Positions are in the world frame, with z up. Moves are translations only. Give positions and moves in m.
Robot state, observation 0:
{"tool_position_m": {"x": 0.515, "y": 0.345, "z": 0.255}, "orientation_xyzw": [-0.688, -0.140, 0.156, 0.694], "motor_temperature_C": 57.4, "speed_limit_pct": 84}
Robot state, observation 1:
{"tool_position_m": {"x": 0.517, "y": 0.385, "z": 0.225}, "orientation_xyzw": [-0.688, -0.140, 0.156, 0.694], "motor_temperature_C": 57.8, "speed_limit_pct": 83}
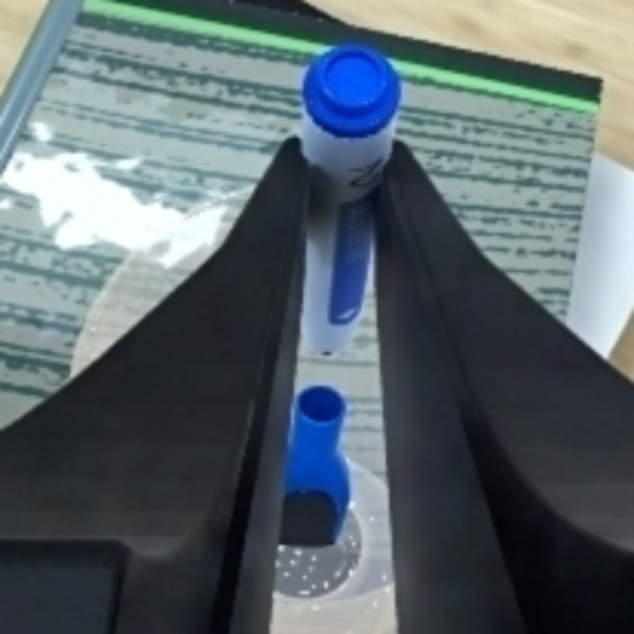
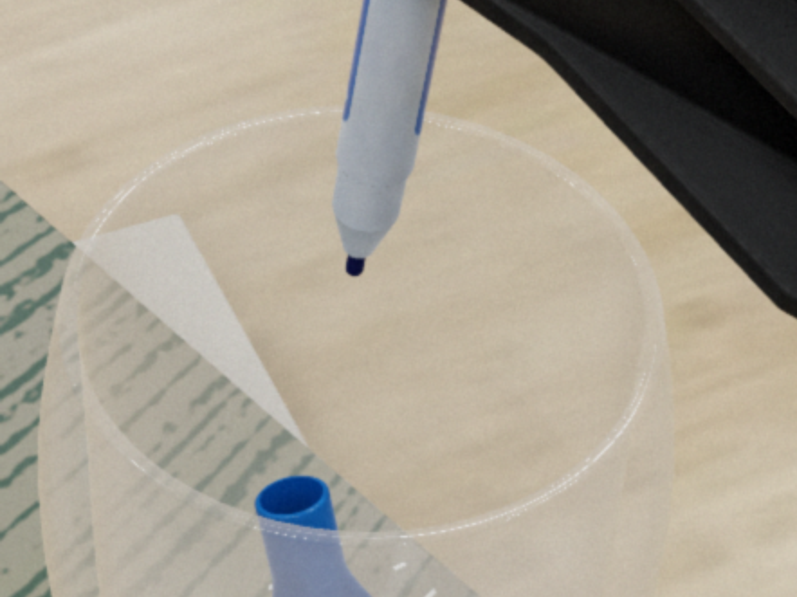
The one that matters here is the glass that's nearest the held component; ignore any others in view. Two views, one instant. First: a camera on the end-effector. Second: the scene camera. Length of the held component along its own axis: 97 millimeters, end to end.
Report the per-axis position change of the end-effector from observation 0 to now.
{"x": 0.002, "y": 0.040, "z": -0.030}
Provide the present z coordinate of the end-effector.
0.225
